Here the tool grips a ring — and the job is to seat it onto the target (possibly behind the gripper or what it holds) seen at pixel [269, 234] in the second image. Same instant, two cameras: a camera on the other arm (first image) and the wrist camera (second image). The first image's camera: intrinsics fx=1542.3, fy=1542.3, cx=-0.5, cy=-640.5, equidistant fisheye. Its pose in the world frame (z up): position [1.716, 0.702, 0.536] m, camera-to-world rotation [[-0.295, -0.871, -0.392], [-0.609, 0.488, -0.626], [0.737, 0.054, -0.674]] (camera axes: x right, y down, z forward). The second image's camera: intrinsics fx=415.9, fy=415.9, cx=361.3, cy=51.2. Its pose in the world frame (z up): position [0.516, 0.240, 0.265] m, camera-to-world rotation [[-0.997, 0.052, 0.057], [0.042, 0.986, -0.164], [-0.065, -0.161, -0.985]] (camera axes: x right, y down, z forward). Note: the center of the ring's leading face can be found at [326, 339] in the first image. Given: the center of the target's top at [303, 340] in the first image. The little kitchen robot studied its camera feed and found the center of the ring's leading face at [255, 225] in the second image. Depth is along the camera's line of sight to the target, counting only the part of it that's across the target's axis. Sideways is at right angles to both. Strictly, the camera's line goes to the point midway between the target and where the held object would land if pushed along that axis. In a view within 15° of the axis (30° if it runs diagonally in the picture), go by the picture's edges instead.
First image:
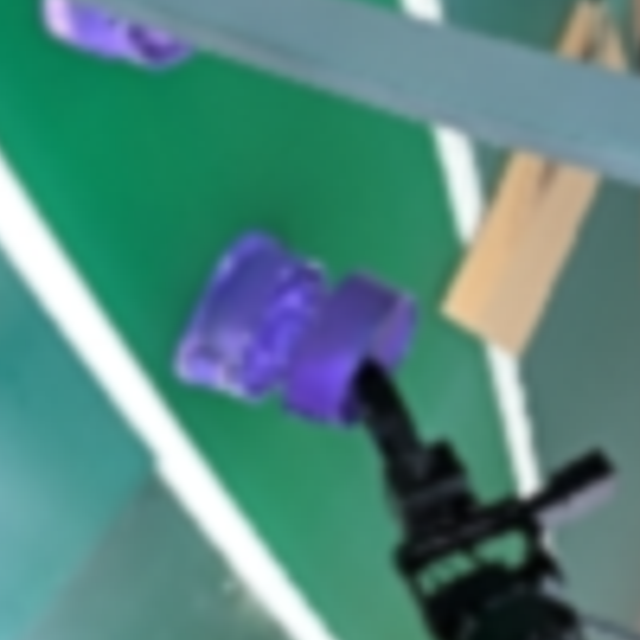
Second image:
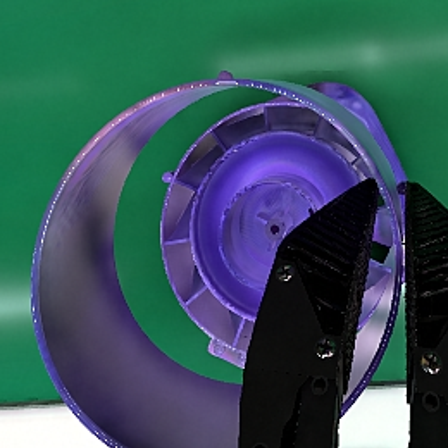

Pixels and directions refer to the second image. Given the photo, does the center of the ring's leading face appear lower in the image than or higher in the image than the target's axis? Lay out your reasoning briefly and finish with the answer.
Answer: Leading end at [255, 225], target at [269, 234]
Gap along the axis ≈ 17.1 mm
Pushed straight on, it lands at [267, 216]
Its miss has a component of 18.2 px toward the top of the picture
Scale that way ≈ 2.24 px/mm
Offset = 18.2 / 2.24 = 8.1 mm
Answer: Higher
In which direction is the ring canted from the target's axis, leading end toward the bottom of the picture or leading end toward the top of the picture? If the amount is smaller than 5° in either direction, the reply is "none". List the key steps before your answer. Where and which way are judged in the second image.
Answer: Leading end at [255, 225]
30 mm back along its center line: [235, 245]
If it were straight, that would be at [229, 246]
The difference has a component of 0.6 px toward the top of the picture
At about 2.94 px/mm, that's 0.6 / 2.94 = 0.2 mm
Its rear end leans asin(0.2 / 30) = 0° that way
Answer: none
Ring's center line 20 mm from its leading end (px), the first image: [348, 349]
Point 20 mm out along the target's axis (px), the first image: [324, 349]
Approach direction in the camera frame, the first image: [-0.74, -0.05, 0.67]
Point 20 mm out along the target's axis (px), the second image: [255, 247]
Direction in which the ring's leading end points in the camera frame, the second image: [0.00, 0.17, 0.99]
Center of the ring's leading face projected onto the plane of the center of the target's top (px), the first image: [308, 332]
